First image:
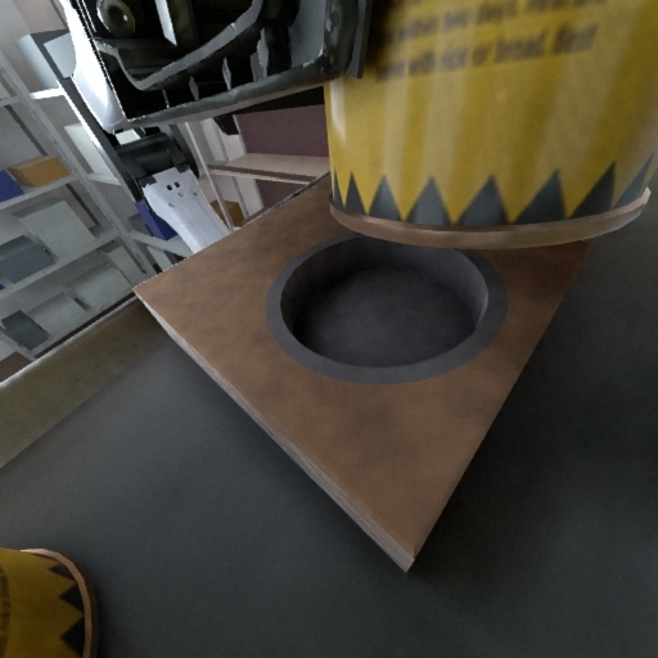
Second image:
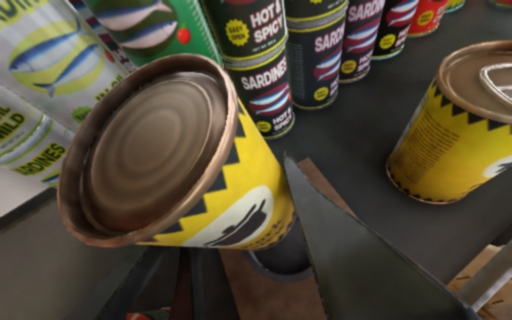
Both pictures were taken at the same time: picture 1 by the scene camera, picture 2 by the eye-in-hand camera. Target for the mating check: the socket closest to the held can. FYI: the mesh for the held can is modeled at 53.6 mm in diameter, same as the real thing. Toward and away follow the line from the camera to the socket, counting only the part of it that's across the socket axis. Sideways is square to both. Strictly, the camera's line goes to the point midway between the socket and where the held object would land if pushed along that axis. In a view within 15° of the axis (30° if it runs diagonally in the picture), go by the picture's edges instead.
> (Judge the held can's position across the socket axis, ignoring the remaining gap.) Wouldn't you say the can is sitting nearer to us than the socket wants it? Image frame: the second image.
No
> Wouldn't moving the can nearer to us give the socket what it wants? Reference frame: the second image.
Yes
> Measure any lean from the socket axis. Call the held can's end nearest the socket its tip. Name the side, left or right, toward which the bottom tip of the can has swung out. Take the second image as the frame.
right
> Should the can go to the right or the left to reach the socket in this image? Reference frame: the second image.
The right
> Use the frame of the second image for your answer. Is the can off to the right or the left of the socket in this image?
The left
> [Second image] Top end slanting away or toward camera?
toward
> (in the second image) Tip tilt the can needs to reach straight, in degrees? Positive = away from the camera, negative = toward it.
-3.7°
